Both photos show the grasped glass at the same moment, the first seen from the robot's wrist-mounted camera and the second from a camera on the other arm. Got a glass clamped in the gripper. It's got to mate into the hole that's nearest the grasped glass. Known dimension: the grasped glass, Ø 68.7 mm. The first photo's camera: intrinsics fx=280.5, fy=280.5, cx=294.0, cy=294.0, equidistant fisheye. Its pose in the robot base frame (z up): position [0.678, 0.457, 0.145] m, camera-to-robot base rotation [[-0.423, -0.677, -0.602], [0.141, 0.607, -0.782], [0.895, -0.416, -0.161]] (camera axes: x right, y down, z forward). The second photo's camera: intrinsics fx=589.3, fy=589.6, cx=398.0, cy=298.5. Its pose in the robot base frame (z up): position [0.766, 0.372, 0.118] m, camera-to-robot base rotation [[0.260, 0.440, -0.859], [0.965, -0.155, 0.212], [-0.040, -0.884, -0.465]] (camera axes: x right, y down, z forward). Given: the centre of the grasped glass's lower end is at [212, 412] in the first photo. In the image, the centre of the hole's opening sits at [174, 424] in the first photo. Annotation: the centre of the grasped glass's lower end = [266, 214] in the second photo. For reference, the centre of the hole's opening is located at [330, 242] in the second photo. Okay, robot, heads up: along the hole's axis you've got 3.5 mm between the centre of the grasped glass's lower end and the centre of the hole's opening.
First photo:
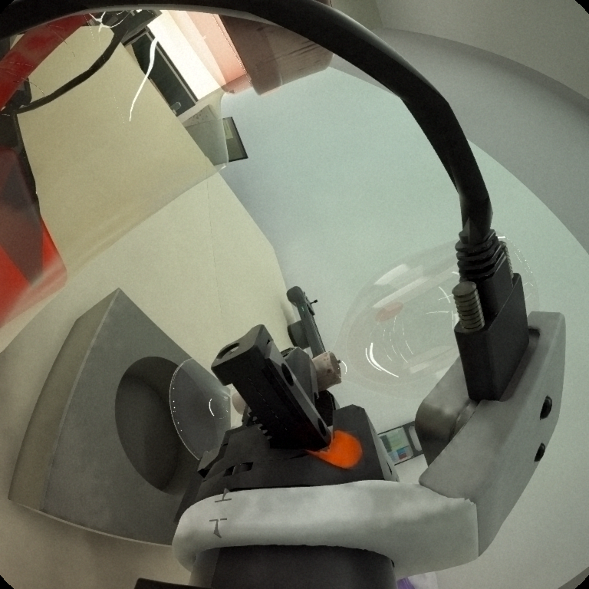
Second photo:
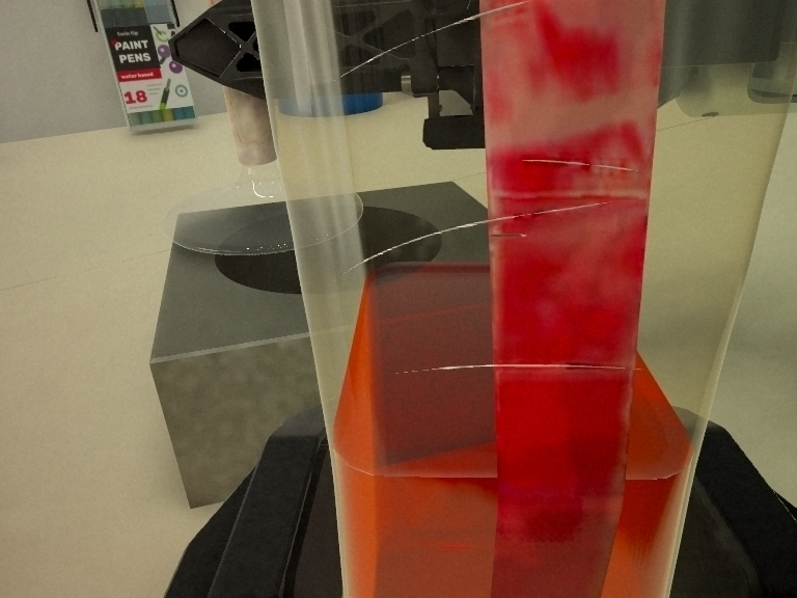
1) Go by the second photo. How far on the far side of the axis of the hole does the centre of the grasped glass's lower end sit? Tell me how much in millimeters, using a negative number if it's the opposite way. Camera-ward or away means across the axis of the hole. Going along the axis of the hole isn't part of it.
+24
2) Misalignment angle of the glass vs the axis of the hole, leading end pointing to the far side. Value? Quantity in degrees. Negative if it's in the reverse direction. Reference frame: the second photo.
+2
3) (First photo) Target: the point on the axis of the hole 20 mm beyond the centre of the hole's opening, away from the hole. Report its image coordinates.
[204, 415]
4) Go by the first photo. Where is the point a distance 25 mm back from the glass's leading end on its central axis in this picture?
[246, 401]
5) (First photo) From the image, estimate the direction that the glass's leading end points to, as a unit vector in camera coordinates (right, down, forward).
[-0.88, 0.43, 0.19]
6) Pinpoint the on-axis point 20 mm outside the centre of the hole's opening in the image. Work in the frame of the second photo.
[323, 182]
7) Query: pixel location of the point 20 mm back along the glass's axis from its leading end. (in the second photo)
[258, 158]
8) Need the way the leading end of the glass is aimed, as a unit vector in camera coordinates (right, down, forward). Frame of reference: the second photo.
[0.02, 0.87, 0.49]
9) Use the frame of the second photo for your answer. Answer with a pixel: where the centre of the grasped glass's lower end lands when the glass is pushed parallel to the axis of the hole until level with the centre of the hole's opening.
[267, 223]
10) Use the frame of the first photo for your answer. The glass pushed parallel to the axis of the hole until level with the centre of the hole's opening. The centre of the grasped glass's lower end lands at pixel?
[207, 414]
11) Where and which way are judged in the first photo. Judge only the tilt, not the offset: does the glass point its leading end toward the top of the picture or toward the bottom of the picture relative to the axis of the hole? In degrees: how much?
down, 1°
